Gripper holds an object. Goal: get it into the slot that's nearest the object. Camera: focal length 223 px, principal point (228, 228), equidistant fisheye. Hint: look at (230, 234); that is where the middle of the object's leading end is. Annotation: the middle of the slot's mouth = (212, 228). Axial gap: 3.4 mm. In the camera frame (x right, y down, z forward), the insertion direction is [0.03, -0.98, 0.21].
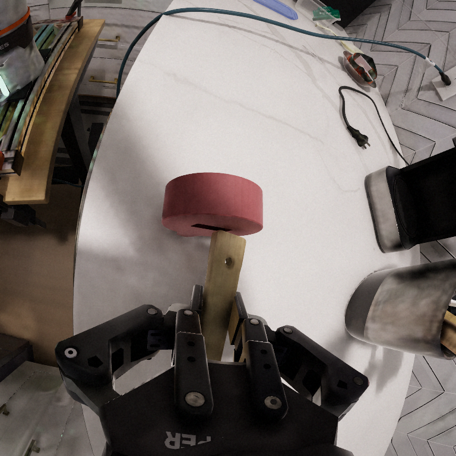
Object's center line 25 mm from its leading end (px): (224, 269)
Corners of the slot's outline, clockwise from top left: (189, 226), (197, 223), (233, 229), (224, 232)
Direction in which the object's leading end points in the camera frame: [0.15, -0.95, 0.27]
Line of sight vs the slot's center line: 78 degrees
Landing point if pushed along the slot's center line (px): (230, 229)
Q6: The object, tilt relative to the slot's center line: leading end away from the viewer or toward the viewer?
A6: Away
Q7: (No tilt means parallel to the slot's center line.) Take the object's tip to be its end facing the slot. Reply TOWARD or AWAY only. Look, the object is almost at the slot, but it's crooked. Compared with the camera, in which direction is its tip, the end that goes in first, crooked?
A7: AWAY
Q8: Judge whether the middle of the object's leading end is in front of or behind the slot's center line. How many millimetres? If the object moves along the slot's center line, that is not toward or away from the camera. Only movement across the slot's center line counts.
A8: Can't tell exactly from this view: somewhere between 10.0 mm in front and 4.0 mm behind. I'd look again from closer, or from another side.
